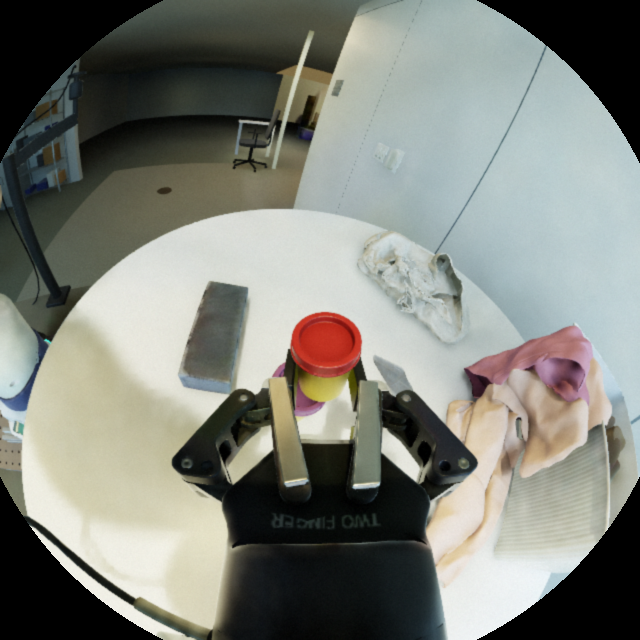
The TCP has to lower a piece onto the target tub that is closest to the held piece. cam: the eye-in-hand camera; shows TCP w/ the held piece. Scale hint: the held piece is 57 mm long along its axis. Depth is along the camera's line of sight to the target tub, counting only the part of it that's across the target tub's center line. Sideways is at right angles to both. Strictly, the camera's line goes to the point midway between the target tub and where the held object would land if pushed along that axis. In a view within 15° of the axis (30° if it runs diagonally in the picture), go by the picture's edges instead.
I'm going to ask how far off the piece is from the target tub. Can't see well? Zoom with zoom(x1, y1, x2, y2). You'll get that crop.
zoom(220, 300, 390, 470)
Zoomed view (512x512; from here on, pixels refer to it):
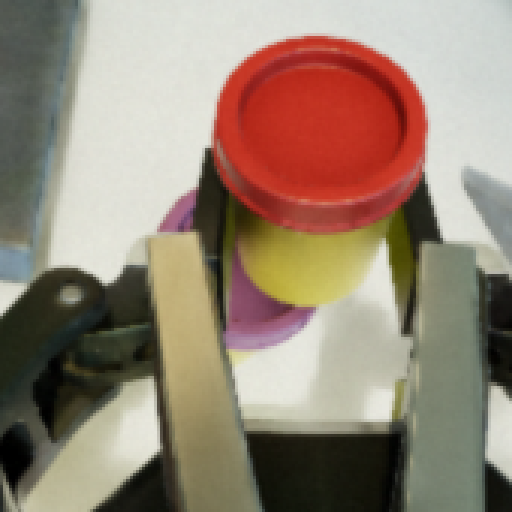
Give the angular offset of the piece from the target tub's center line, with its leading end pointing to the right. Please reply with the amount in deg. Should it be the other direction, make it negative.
13
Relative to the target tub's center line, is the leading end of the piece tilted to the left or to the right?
Right
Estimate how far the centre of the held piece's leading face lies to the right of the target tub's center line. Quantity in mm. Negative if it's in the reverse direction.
12
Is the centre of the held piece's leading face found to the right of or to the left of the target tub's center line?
Right
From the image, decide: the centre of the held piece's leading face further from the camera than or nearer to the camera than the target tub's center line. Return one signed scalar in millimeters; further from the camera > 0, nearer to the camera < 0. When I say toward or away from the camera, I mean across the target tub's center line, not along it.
7
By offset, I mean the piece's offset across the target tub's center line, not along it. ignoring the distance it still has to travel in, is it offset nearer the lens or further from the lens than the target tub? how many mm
further from the lens, 7 mm
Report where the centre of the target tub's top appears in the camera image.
(246, 253)
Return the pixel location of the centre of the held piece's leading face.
(307, 244)
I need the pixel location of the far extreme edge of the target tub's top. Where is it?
(286, 190)
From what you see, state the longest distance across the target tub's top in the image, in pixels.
178 px
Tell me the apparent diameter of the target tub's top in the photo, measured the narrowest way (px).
156 px
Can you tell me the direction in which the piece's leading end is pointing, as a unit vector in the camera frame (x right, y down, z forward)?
[-0.04, 0.66, 0.75]
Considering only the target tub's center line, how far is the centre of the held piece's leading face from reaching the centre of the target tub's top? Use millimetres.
8 mm
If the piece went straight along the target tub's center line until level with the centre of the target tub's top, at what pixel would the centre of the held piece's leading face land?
(298, 257)
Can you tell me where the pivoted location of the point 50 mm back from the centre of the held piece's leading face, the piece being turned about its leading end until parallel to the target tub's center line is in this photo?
(377, 141)
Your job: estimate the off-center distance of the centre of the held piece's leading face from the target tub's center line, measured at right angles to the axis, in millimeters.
14 mm
